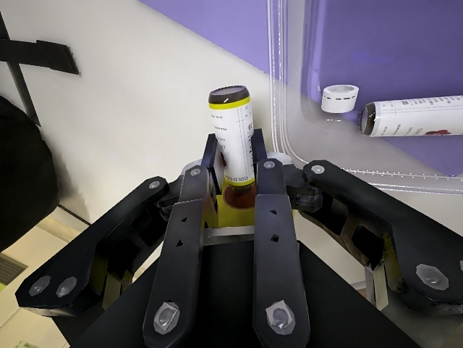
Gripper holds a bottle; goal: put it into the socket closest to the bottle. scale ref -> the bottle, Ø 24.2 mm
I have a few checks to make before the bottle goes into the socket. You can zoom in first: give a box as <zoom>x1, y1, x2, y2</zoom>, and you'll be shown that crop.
<zoom>140, 40, 340, 240</zoom>
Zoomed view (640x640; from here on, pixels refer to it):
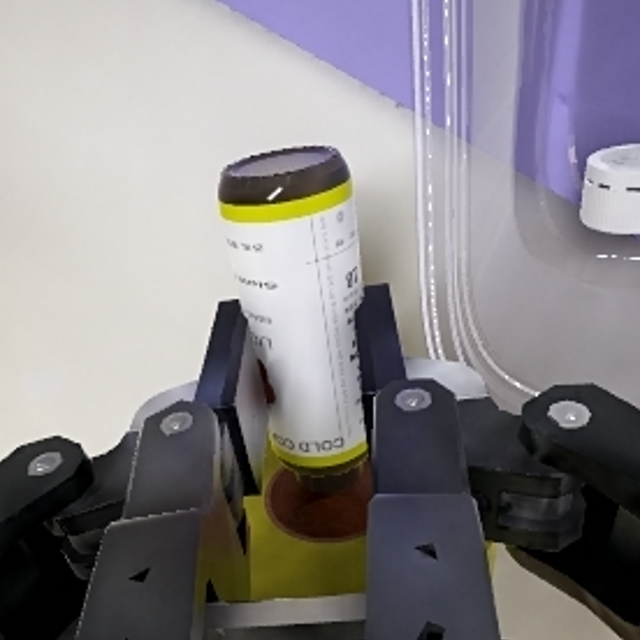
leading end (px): (329, 470)
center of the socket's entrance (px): (331, 491)
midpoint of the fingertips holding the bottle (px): (310, 332)
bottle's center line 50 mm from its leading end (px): (297, 270)
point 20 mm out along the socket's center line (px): (322, 424)
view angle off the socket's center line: 46.7 deg
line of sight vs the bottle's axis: 50.8 deg
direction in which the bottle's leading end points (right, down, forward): [0.16, 0.81, 0.57]
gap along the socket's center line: 3 mm
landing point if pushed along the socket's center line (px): (330, 479)
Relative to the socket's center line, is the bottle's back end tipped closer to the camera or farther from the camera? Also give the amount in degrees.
farther, 2.2 deg
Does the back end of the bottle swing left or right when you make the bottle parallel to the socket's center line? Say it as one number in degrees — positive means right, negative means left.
0.9
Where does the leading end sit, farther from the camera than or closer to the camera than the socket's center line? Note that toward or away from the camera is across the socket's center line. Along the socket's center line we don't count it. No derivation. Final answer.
farther
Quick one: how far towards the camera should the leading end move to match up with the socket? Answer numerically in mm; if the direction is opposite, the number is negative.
4
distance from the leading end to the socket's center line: 4 mm
